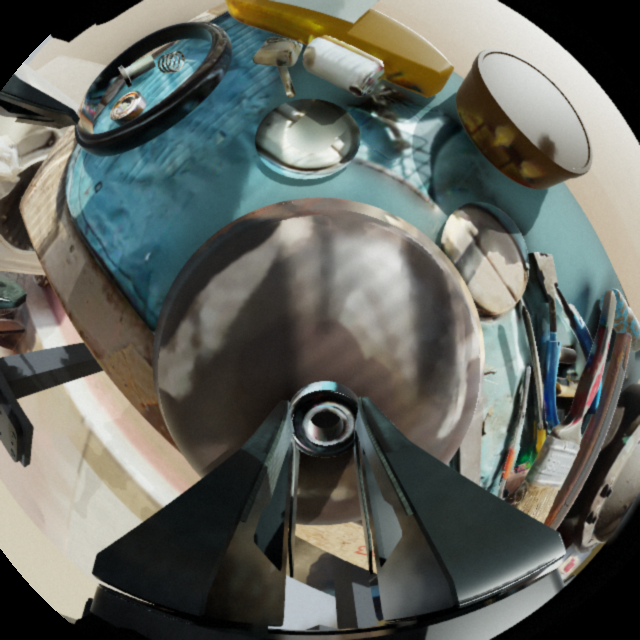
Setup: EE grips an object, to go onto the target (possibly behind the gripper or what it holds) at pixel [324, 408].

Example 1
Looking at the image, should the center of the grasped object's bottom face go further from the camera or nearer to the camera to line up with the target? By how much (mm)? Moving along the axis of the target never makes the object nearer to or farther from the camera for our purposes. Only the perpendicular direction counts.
nearer, 1.4 mm
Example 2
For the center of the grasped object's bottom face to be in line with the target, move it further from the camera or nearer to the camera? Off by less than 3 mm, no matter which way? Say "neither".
neither
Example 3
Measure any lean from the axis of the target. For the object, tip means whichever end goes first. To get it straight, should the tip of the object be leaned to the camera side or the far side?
Lean it 5° to the far side.
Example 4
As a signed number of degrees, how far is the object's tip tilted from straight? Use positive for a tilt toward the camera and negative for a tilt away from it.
+5°
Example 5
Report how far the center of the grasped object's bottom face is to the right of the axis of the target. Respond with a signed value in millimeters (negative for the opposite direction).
+0.1
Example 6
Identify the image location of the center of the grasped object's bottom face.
x=324, y=414
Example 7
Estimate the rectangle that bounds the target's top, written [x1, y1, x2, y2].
[228, 308, 417, 485]
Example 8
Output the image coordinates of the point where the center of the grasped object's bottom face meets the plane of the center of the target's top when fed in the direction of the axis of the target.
x=324, y=411
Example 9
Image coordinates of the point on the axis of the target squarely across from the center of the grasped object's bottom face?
x=324, y=411
